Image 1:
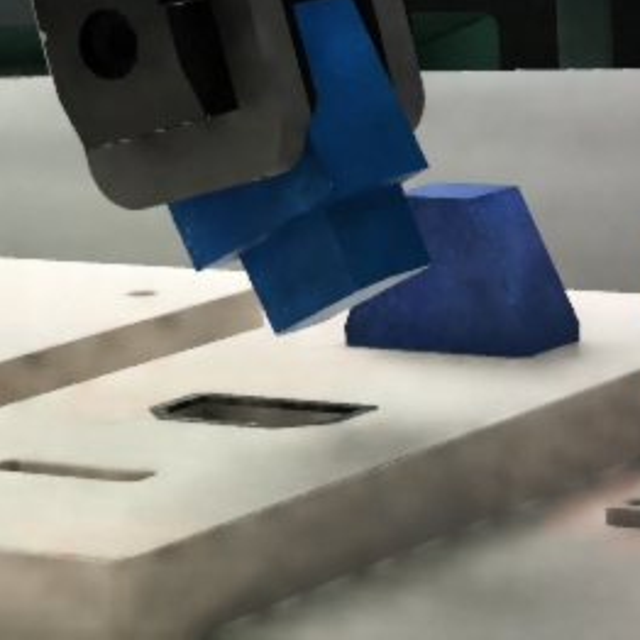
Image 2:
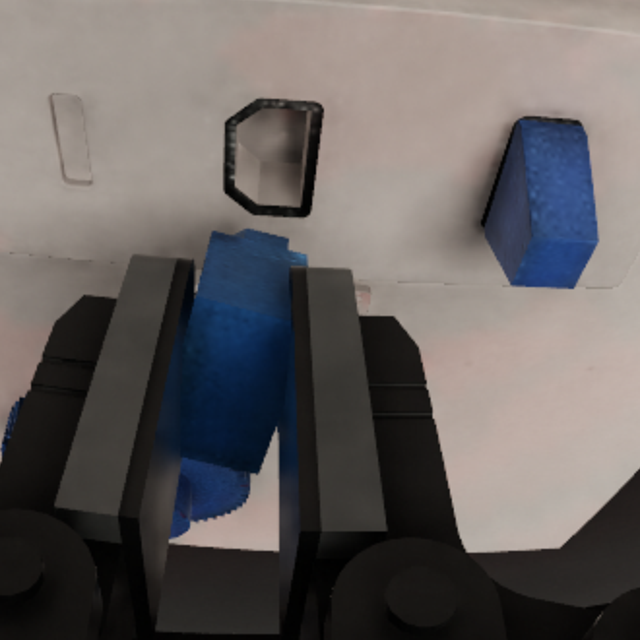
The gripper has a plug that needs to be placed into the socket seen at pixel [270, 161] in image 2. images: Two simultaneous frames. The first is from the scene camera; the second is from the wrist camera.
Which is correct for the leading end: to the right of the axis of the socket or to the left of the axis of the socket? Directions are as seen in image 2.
Left
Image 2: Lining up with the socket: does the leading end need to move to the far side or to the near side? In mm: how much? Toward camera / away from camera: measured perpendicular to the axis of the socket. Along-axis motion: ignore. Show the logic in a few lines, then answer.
Image 2: leading end at (243, 284), socket at (270, 161)
Image 1: leading end at (346, 304), socket at (252, 411)
Let g be the gap along the axis, d the offset away from image 2's camera, and s the offset to the right in image 2
s ≈ -2.4 mm
In image 2 it looks 17.2 mm out along the axis: 0.67 g + 0.74 d + 0.01 s = 17.2
In image 1 it looks 9.3 mm out along the axis: 0.98 g - 0.11 d + 0.16 s = 9.3
Solving: g = 11.3 mm, d = 13.0 mm
So: Near side, 13.0 mm
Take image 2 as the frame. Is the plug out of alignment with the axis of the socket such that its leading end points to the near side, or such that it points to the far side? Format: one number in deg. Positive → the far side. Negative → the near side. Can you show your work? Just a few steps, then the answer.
If it were straight, the plug would be seen about 52° from end-on
It's seen about 27° from end-on
Its back end leans 52 - 27 = 25° to the near side, so its leading end points to the far side
So: 25
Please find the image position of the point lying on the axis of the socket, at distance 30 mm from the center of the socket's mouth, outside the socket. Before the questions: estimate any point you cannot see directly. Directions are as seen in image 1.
(236, 96)
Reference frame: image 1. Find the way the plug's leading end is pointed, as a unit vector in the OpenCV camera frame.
[0.39, 0.91, -0.13]
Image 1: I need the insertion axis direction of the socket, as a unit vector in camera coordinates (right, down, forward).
[0.05, 0.99, 0.13]
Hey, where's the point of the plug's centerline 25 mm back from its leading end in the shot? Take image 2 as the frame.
(232, 385)
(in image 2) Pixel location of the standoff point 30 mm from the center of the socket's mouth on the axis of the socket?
(258, 345)
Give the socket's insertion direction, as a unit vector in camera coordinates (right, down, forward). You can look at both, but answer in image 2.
[0.04, -0.65, 0.76]
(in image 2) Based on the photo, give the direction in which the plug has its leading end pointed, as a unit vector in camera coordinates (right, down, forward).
[0.00, -0.28, 0.96]
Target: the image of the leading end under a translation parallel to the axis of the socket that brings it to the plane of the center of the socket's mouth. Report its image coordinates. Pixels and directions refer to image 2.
(248, 224)
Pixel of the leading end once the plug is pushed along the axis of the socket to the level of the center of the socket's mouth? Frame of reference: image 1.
(353, 426)
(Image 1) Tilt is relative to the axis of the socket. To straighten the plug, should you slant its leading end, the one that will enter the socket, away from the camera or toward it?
away
